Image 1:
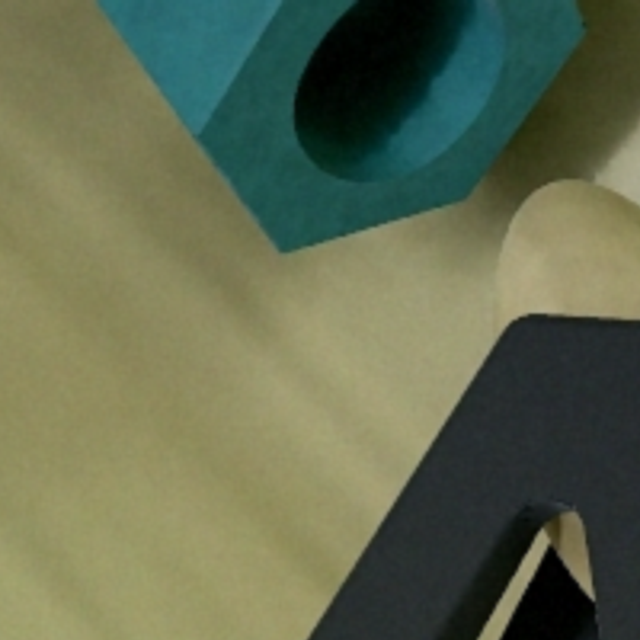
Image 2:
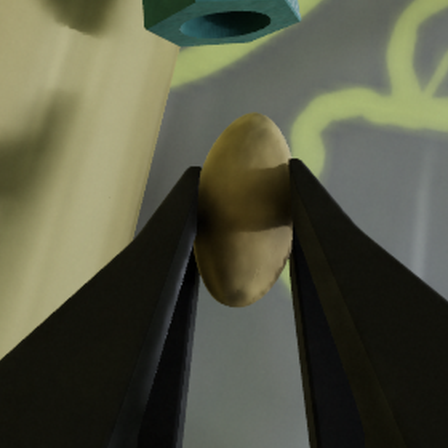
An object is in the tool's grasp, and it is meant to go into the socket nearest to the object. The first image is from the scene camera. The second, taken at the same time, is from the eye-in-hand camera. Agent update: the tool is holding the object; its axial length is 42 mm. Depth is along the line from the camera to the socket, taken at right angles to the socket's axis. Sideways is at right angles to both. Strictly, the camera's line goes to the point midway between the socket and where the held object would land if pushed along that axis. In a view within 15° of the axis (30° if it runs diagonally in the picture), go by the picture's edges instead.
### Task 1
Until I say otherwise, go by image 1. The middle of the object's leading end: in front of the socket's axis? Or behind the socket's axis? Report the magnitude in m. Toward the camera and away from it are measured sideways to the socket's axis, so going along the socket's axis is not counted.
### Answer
in front, 0.005 m
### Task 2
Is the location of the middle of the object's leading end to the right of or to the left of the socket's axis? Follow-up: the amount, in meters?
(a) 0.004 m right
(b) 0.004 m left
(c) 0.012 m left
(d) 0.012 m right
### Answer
a
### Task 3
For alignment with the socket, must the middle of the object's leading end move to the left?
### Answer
yes
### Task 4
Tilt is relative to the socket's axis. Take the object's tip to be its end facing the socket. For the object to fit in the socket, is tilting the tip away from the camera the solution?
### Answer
Yes
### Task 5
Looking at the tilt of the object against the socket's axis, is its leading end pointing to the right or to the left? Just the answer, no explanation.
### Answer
right
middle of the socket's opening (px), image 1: (400, 82)
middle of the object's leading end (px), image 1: (550, 186)
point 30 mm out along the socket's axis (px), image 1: (578, 304)
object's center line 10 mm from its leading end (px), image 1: (592, 297)
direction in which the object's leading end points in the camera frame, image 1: [-0.33, -0.93, 0.15]
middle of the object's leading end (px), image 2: (257, 114)
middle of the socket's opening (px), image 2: (226, 25)
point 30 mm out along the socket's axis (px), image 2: (241, 144)
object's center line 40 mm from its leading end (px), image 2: (236, 294)
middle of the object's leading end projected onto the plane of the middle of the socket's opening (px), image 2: (245, 28)
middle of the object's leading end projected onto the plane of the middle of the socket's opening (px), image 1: (412, 19)
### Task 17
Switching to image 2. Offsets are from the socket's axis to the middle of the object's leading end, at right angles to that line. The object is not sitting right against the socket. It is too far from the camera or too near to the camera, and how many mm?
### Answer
Too far from the camera, by 5 mm.
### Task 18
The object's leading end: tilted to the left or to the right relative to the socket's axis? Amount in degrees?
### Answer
right, 13°
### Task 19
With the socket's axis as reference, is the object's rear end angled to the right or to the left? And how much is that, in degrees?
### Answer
left, 13°
